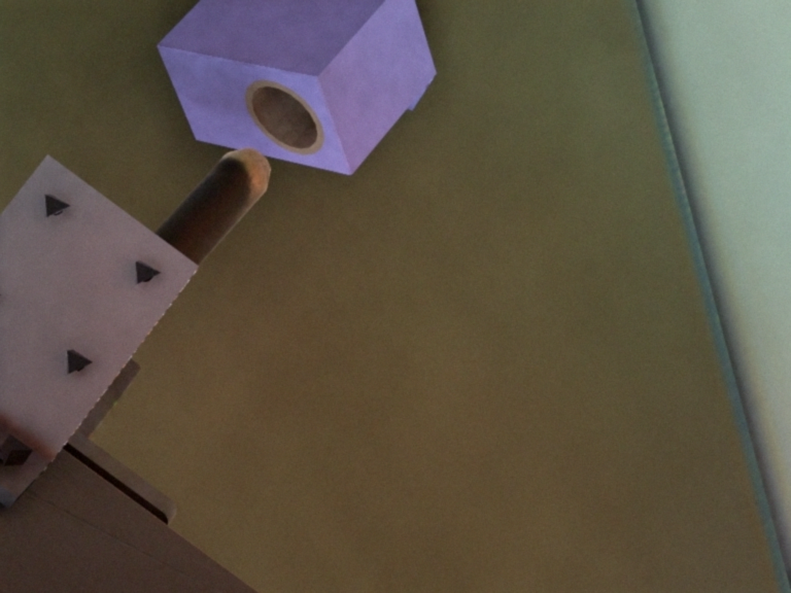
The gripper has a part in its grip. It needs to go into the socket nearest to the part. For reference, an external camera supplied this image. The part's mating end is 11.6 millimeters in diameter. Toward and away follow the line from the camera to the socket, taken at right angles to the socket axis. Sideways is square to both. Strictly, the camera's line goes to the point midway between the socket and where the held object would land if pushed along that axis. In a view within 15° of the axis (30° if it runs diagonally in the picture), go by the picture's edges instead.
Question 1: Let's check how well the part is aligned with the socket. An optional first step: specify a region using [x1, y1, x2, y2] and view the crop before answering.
[120, 10, 390, 280]
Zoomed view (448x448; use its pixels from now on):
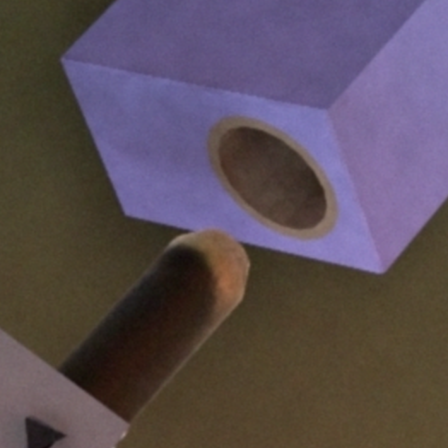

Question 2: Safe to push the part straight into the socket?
No. Move the part 5 mm away from the viewer. Then slide it straight in.
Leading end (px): (224, 251)
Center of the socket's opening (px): (272, 178)
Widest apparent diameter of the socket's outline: 131 px
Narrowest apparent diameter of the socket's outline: 71 px
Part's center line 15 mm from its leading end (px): (157, 325)
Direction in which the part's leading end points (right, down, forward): [0.53, -0.66, 0.53]
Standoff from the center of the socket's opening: 17 mm
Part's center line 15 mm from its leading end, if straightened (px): (158, 326)
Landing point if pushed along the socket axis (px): (295, 170)
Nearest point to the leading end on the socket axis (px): (201, 258)
